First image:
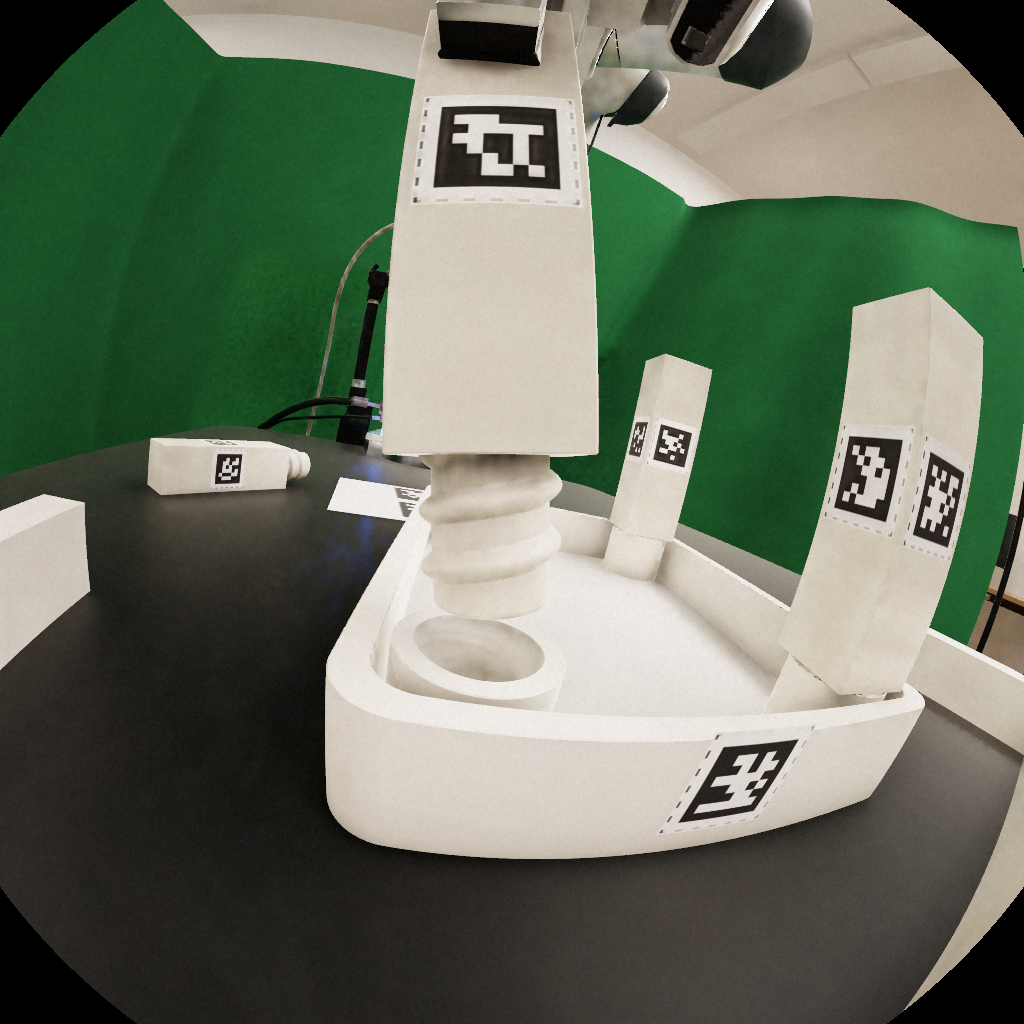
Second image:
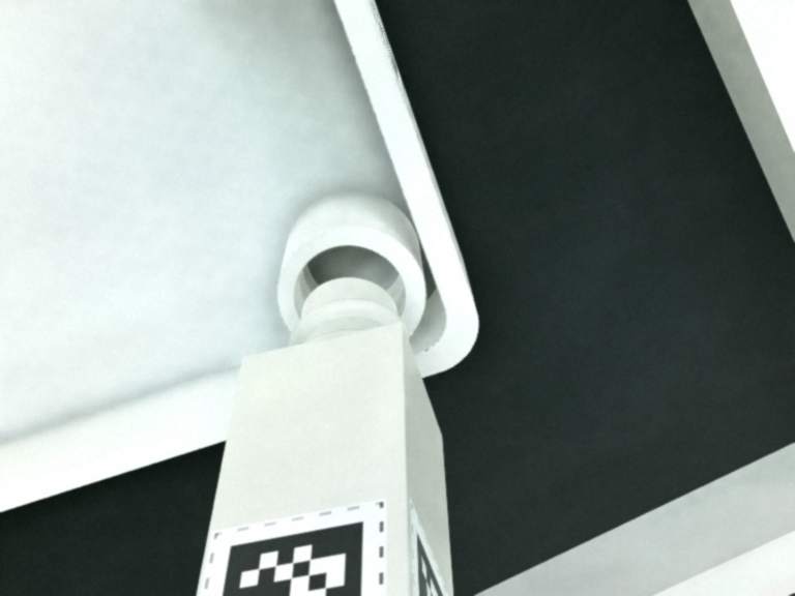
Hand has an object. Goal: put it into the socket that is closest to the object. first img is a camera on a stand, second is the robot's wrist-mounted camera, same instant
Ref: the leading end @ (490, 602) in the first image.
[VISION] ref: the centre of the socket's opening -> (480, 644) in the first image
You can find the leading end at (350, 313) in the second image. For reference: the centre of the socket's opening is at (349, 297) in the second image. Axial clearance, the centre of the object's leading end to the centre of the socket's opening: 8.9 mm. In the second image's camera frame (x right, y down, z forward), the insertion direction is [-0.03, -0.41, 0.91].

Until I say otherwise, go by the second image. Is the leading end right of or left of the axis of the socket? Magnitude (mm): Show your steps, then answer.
Leading end at (350, 313), socket at (349, 297)
Gap along the axis ≈ 8.9 mm
Pushed straight in, it lands at (350, 296)
Its miss has a component of 1.2 px right
Scale that way ≈ 4.56 px/mm
Offset = 1.2 / 4.56 = 0.3 mm
Answer: 0.3 mm right

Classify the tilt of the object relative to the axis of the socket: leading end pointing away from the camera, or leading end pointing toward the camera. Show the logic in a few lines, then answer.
If it were straight, the object would be seen about 25° from end-on
It's seen about 38° from end-on
Its rear end leans 38 - 25 = 13° away from the camera, so its leading end points toward the camera
Answer: Toward

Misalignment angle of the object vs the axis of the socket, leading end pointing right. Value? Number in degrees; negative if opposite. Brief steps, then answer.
Leading end at (350, 313)
50 mm back along its center line: (341, 499)
If it were straight, that would be at (345, 448)
The difference has a component of 2.0 px left
At about 6.16 px/mm, that's 2.0 / 6.16 = 0.3 mm
Its rear end leans asin(0.3 / 50) = 0° that way
Answer: 0
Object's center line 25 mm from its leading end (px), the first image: (490, 459)
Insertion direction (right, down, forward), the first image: [-0.21, 0.96, 0.18]
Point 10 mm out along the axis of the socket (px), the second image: (348, 316)
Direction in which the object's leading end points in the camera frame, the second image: [-0.01, -0.60, 0.80]
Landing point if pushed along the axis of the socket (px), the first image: (481, 645)

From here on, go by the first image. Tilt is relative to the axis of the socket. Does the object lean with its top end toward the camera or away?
away

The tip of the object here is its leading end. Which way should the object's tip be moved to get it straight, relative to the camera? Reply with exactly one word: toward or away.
away

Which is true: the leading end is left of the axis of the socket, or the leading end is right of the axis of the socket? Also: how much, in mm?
0.1 mm right

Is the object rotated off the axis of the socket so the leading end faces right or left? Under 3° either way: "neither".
Right

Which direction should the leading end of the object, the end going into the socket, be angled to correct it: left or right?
left
